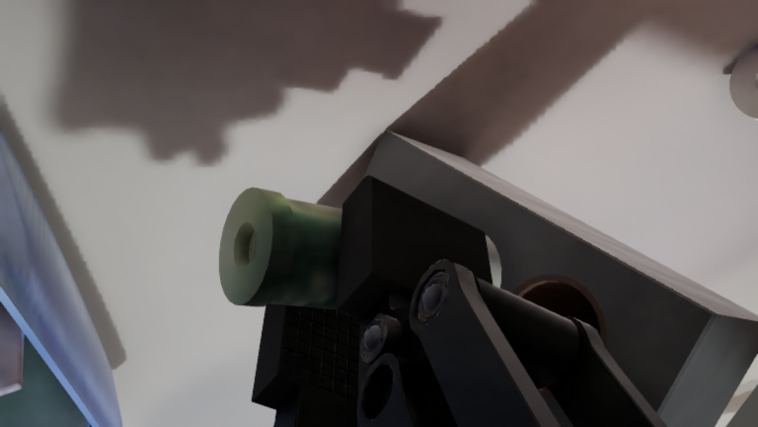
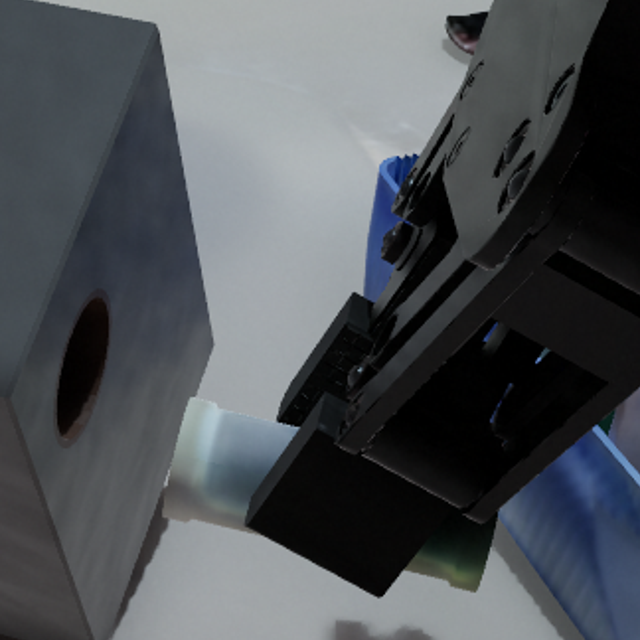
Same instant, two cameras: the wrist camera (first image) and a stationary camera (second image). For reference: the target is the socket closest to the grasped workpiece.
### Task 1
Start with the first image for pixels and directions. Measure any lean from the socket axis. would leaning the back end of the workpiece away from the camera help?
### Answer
no
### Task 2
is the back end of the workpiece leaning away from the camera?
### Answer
yes
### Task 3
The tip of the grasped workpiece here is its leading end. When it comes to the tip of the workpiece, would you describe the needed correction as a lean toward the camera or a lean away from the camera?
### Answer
Away
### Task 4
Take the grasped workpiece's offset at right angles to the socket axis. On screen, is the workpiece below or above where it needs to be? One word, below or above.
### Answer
above
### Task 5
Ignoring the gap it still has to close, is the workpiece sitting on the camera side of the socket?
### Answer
No
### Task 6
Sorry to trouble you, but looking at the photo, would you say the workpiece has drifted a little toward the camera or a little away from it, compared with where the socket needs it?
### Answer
away
